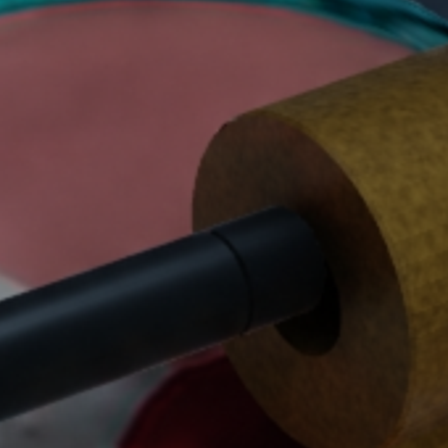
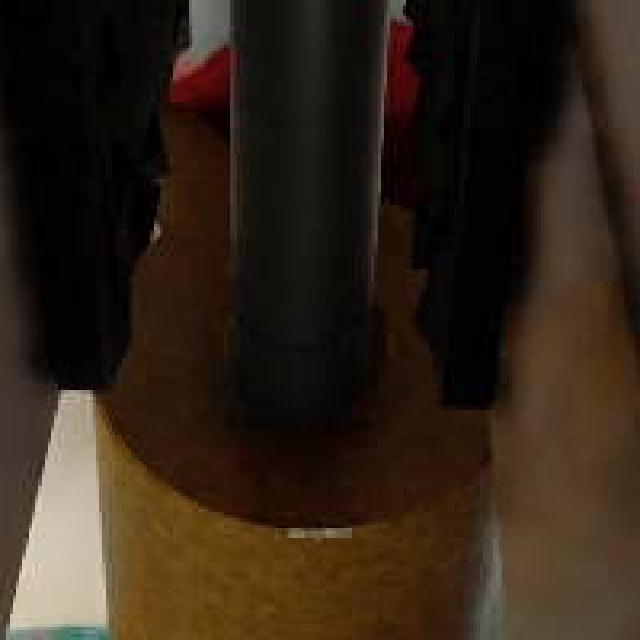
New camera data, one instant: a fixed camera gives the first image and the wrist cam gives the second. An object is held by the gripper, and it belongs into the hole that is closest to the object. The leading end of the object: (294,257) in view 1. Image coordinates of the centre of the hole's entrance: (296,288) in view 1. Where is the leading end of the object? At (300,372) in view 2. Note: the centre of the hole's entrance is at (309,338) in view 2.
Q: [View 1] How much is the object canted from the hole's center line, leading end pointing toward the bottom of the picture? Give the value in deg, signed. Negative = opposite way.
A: +1
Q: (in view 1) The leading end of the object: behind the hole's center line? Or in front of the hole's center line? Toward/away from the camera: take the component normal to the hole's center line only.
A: in front
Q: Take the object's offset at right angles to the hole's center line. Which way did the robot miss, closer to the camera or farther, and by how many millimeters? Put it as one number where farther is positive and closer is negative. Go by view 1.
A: -3.4 mm
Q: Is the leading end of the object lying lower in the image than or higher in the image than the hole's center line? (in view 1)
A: higher
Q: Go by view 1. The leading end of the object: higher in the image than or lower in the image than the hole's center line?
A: higher
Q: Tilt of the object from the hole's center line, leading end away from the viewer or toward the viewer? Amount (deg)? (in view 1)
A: away, 1°
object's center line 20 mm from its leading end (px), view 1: (138,312)
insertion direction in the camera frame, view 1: [0.84, -0.31, 0.45]
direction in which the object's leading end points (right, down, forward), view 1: [0.83, -0.29, 0.47]
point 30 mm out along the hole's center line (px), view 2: (321,75)
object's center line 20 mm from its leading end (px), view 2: (304,205)
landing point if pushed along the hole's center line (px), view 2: (300,380)
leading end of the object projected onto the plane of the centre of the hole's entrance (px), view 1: (302,254)
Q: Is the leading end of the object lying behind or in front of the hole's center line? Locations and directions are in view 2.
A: in front
